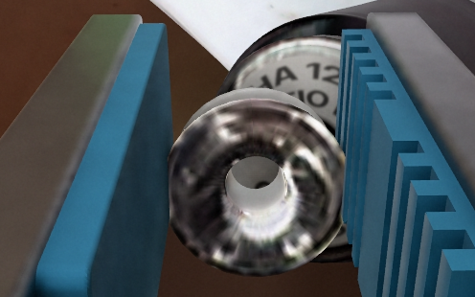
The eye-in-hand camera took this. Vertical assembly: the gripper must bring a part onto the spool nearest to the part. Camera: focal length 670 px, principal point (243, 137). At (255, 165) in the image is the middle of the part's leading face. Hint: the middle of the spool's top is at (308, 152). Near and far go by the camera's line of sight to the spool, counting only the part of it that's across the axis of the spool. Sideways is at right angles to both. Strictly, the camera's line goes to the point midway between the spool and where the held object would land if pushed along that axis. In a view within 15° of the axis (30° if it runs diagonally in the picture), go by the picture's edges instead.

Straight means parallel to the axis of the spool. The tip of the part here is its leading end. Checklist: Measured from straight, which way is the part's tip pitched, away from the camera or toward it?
The tip is pitched 16° away from the camera.

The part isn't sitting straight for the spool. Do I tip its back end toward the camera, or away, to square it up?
Away

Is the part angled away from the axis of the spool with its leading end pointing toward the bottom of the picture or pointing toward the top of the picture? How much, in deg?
up, 17°

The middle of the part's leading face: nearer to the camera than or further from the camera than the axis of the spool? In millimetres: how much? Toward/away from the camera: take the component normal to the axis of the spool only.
further, 4.4 mm

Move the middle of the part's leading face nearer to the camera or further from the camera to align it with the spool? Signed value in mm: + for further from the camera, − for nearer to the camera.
-4.4

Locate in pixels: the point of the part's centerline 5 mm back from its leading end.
(255, 178)

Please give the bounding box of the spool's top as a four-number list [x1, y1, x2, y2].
[204, 36, 426, 263]

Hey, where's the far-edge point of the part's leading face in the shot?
(191, 211)

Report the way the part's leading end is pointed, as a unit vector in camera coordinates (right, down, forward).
[0.00, -0.27, 0.96]

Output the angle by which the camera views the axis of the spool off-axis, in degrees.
20°

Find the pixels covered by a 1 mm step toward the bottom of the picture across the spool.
7.3

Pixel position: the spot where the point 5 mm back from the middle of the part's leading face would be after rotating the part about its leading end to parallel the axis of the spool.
(240, 174)

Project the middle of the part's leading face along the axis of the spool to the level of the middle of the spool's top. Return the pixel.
(275, 154)
